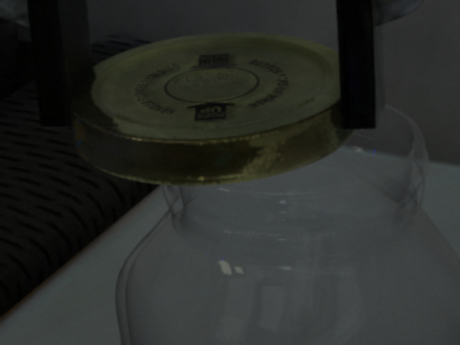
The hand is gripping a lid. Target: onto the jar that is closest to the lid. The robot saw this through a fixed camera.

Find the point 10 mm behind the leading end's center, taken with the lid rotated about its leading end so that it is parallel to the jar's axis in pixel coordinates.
[215, 85]
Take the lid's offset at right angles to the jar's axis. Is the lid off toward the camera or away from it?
toward
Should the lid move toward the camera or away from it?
away
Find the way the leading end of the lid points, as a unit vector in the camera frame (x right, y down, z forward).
[0.06, 0.90, 0.42]
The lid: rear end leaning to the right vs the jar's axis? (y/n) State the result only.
No
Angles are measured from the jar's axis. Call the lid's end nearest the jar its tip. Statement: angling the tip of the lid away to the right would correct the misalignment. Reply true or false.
false
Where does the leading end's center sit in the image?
[216, 125]
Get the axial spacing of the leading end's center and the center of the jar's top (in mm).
3.7
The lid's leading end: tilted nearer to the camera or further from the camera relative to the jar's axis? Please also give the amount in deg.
0°
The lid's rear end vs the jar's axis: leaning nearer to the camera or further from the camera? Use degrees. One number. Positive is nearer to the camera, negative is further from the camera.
0
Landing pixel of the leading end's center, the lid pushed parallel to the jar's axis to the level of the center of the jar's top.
[217, 140]
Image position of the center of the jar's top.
[292, 136]
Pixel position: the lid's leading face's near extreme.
[215, 186]
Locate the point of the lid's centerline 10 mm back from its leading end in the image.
[213, 85]
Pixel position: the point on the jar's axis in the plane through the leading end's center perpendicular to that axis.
[292, 121]
